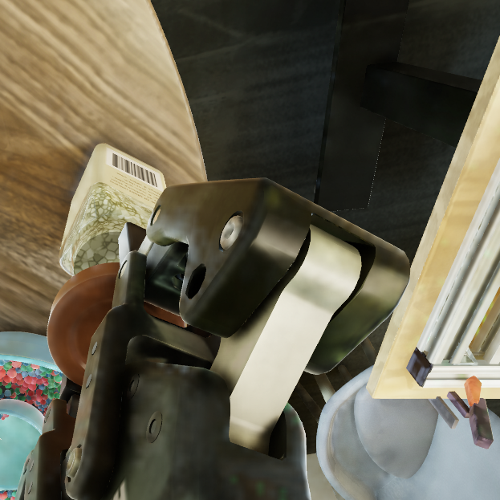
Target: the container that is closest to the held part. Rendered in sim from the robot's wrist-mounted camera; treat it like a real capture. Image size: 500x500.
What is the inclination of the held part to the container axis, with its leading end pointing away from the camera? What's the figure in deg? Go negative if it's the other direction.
5

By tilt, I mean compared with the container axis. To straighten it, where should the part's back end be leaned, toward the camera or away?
It should be leaned away from the camera.

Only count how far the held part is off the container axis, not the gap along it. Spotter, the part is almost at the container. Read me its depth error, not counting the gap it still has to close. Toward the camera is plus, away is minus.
-2.1 mm

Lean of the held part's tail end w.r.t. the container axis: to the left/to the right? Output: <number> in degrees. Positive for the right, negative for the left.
1

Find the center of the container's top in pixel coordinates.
[116, 273]

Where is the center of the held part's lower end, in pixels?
[116, 322]

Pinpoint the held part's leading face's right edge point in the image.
[181, 321]

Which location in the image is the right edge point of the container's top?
[163, 273]

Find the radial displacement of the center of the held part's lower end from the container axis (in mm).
2.1 mm
